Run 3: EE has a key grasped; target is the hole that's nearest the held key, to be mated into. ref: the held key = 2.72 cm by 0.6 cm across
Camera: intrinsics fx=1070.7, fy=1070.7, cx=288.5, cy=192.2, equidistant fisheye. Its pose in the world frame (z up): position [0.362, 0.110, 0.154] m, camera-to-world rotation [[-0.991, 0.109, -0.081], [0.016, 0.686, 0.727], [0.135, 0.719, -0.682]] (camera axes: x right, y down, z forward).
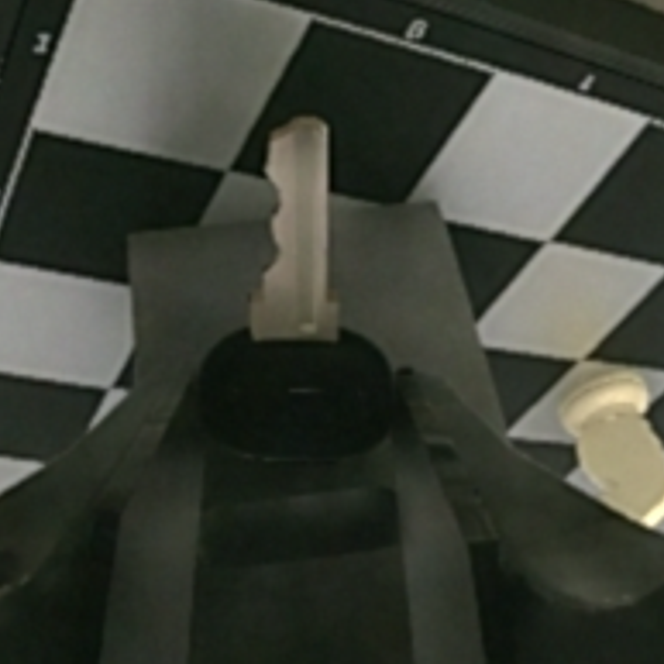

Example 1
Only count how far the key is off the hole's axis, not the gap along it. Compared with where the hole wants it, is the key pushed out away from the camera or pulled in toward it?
Pushed out

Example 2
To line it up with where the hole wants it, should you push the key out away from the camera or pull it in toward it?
Pull in

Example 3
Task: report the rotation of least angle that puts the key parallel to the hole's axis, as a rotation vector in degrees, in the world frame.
[-2, 0, 0]

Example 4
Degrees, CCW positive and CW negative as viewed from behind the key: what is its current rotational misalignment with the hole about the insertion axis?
-10°

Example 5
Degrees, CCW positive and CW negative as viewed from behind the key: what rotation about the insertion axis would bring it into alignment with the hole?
10°

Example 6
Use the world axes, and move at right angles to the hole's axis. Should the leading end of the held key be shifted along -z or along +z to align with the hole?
+z

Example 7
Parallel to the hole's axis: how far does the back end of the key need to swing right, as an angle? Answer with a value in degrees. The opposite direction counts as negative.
0

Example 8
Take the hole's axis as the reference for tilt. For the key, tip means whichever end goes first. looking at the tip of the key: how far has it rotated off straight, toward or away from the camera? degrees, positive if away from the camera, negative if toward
-2°

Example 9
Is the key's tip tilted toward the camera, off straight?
Yes.

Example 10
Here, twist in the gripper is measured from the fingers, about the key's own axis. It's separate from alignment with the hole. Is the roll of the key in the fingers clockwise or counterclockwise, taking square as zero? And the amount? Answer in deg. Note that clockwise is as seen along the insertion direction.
2° clockwise

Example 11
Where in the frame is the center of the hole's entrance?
x=300, y=527

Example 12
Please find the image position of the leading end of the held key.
x=297, y=451

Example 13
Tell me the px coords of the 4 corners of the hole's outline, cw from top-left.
x=191, y=508, x=398, y=482, x=412, y=544, x=198, y=572

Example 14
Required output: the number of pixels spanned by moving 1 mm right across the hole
6.7

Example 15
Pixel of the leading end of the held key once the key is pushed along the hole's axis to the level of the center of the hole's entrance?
x=298, y=481

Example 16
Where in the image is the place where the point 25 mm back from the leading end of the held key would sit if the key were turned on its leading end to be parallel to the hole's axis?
x=295, y=355
